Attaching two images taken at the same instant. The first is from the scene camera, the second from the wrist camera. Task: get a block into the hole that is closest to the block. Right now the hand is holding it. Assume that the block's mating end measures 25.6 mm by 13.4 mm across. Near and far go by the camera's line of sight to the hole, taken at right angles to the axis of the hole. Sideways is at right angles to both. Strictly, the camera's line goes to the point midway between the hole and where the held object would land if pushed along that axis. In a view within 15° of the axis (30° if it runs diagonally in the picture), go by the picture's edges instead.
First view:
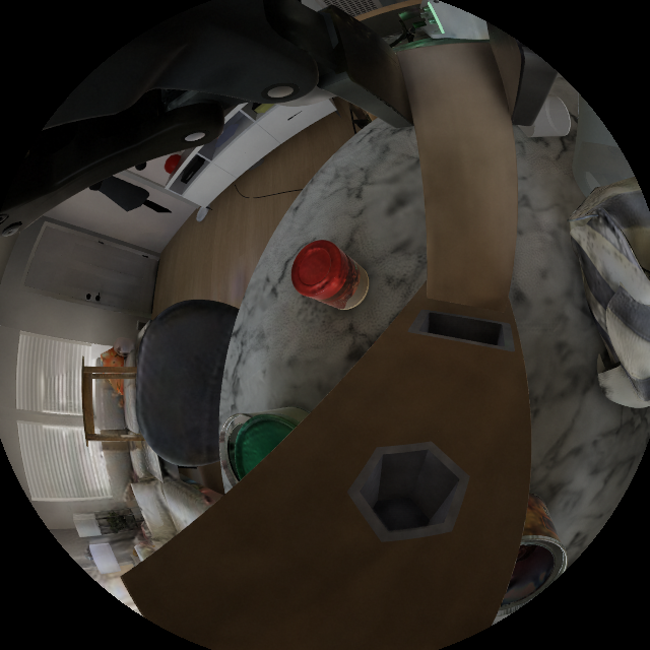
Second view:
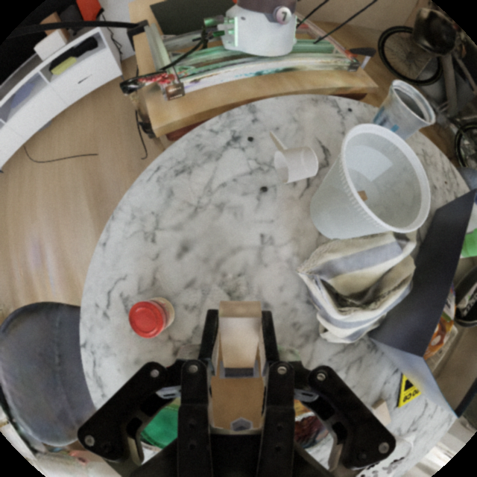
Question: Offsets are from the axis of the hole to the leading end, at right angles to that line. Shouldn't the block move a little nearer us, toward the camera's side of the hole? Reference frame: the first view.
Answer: Yes
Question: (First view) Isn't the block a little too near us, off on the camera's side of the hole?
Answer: No
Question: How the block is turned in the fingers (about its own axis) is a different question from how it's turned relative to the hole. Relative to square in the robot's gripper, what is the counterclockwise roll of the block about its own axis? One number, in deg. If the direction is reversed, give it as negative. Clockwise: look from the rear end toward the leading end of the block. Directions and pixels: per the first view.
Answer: 1
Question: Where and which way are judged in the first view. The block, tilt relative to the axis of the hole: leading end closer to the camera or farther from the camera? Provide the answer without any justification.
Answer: Farther
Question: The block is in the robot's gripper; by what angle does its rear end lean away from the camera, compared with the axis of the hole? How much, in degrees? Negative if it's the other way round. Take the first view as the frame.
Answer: -8
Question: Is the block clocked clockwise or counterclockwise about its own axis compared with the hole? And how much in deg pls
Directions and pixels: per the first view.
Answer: 2° clockwise
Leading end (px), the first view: (467, 296)
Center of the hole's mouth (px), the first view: (463, 327)
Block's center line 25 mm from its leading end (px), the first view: (471, 217)
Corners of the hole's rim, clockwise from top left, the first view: (429, 312), (502, 324), (504, 347), (418, 331)
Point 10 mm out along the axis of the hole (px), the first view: (467, 298)
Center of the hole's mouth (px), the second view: (239, 369)
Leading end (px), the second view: (238, 361)
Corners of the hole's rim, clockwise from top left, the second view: (223, 362), (254, 361), (255, 376), (223, 377)
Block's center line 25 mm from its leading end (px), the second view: (239, 348)
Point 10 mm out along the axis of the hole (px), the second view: (239, 363)
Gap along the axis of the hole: 10.0 mm
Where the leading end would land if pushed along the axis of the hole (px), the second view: (238, 366)
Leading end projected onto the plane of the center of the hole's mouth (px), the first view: (464, 324)
